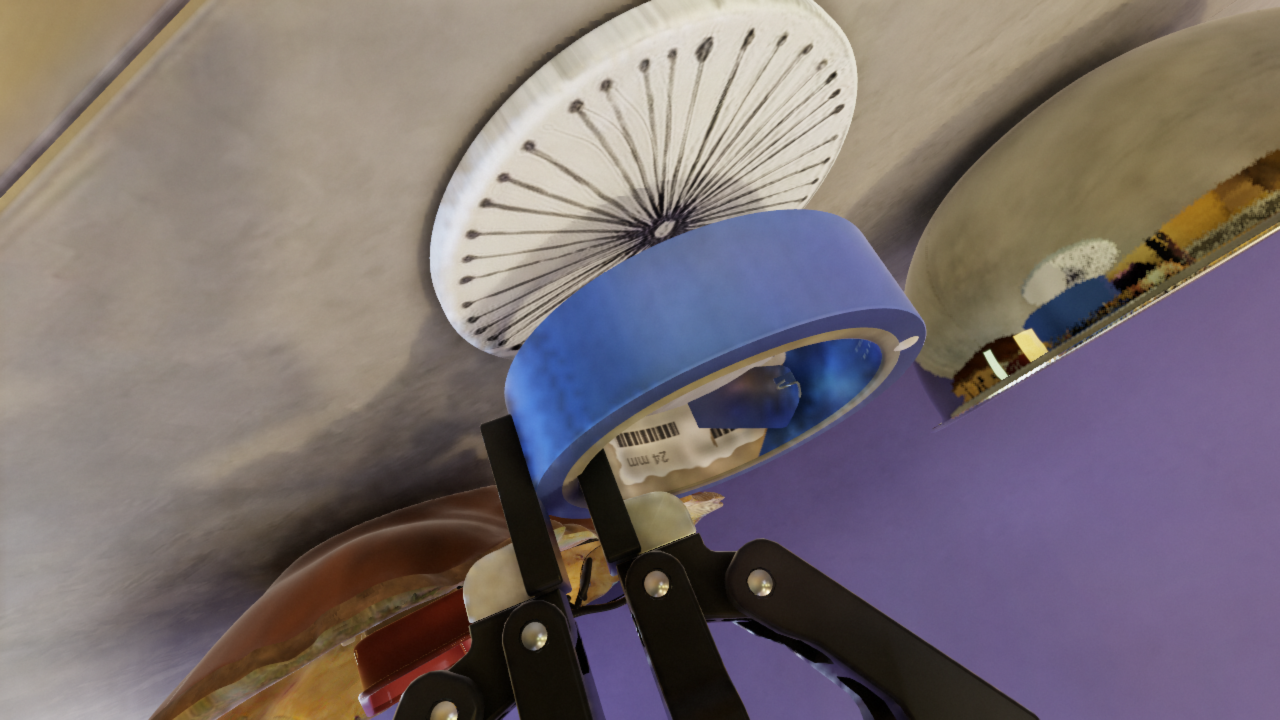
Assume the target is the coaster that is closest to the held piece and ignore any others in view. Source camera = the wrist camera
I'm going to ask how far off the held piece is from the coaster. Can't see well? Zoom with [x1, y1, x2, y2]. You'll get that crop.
[250, 0, 970, 720]
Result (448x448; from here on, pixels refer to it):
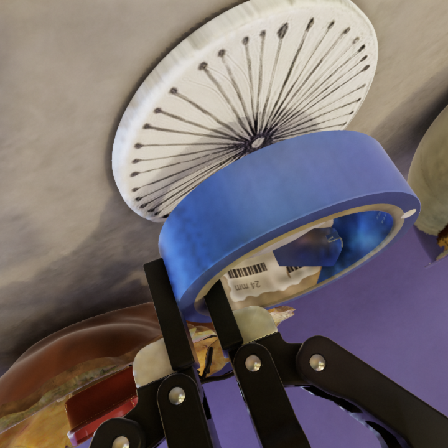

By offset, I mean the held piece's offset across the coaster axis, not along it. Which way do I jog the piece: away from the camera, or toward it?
toward

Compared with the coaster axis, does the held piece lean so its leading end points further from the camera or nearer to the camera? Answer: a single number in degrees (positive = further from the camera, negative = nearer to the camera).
6

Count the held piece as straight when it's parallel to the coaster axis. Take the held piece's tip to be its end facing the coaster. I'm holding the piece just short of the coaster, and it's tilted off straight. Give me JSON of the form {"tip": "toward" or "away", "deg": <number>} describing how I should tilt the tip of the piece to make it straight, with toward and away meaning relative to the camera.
{"tip": "toward", "deg": 6}

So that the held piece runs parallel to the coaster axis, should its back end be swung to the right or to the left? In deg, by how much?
6° right

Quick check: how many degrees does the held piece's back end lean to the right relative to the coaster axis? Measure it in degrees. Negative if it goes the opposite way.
-6

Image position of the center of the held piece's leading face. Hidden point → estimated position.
(274, 216)

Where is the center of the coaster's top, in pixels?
(257, 143)

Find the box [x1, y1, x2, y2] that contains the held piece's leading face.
[158, 130, 384, 272]

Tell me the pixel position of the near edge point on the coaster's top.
(203, 48)

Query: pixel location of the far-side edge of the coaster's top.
(282, 188)

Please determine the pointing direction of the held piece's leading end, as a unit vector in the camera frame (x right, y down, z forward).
[-0.36, -0.83, 0.43]

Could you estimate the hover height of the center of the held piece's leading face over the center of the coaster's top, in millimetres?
21.0

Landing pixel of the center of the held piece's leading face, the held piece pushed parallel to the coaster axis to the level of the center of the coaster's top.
(248, 176)
